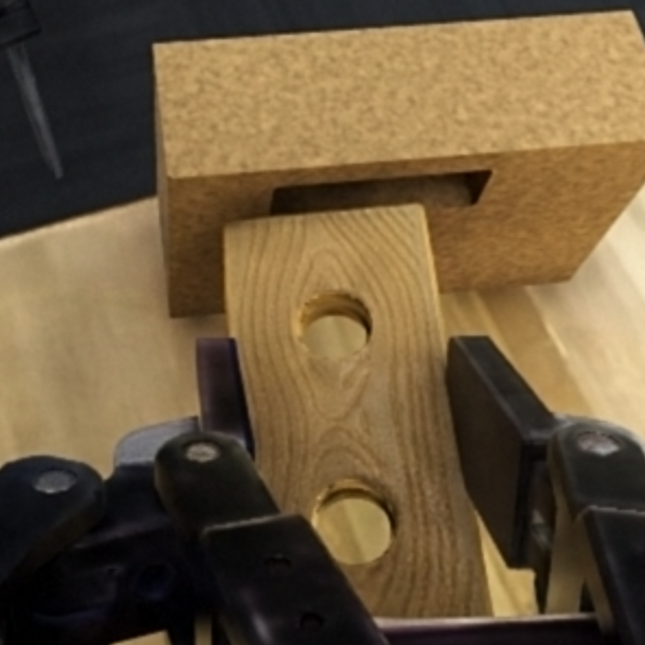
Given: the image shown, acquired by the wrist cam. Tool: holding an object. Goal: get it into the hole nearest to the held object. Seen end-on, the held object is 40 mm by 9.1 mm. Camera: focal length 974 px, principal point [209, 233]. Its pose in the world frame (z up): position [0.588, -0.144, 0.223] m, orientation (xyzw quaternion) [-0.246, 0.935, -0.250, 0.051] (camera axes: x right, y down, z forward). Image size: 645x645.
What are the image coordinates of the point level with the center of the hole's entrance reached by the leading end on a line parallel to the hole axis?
[318, 200]
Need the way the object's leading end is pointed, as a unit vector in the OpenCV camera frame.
[-0.02, -0.83, 0.56]
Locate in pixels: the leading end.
[322, 221]
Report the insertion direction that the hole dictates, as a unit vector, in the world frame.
[0.58, -0.81, 0.00]
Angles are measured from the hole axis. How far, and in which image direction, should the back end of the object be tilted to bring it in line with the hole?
4° to the right
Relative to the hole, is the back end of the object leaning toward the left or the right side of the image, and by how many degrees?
Toward the left side, 4 degrees
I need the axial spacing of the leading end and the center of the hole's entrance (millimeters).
5.0
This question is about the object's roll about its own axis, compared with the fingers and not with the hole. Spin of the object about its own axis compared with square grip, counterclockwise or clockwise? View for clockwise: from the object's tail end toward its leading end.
counterclockwise
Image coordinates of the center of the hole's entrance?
[378, 197]
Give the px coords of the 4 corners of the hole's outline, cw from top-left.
[273, 187], [494, 169], [475, 206], [267, 223]
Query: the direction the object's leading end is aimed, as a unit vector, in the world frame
[0.50, -0.86, -0.08]
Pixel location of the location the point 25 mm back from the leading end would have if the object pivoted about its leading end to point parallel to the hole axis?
[344, 334]
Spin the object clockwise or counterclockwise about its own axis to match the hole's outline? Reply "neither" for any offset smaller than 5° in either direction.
clockwise
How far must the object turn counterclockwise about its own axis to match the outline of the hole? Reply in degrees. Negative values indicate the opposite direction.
-9
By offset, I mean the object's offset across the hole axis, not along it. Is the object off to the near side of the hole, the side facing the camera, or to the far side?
near
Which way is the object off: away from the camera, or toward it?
toward
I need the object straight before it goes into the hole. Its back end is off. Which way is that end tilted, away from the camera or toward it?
Toward the camera.
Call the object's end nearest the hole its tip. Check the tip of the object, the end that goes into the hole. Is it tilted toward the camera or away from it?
Away from it
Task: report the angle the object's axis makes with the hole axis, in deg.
7
